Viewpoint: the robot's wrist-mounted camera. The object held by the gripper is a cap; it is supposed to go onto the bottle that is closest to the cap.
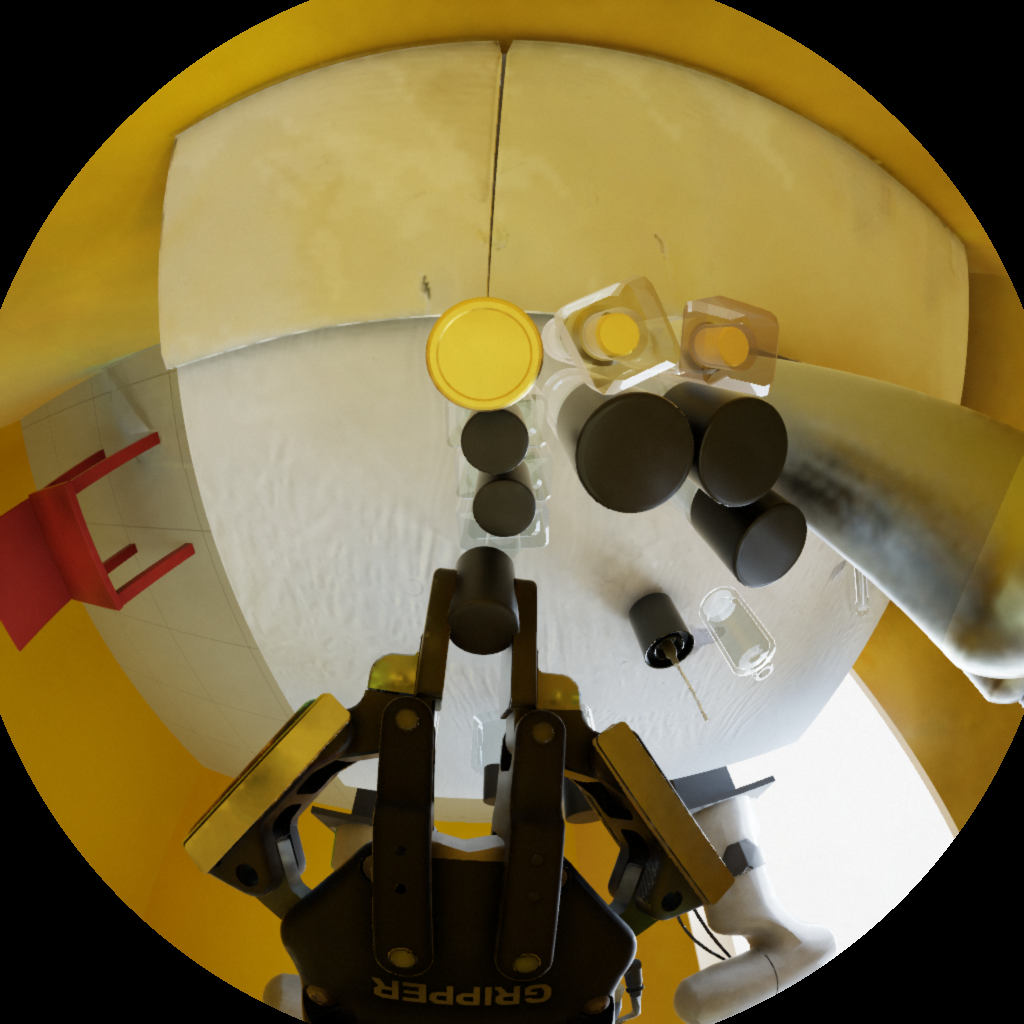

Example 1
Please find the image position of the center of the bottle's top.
(503, 546)
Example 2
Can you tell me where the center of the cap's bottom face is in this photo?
(484, 572)
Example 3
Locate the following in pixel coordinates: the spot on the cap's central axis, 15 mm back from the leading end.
(483, 601)
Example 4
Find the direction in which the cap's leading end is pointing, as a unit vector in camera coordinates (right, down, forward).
[-0.04, -0.41, 0.91]
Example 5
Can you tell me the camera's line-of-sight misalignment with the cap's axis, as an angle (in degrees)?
33
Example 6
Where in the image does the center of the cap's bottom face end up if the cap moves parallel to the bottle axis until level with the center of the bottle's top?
(486, 543)
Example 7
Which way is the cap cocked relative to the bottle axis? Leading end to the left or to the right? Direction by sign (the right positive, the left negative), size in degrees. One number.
-1
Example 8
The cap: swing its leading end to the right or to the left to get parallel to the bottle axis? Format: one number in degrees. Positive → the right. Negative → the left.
1
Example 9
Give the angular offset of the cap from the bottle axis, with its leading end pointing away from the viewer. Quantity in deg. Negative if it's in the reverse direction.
1
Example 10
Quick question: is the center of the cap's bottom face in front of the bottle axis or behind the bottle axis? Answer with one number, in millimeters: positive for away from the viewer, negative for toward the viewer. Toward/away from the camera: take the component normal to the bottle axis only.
-0.8
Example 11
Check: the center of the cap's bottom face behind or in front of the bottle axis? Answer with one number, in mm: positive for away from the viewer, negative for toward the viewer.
-0.8
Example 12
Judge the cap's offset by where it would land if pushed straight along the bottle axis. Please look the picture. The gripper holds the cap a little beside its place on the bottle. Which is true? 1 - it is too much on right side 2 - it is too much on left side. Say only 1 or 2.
2
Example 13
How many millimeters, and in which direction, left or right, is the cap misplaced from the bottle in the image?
6.0 mm, left
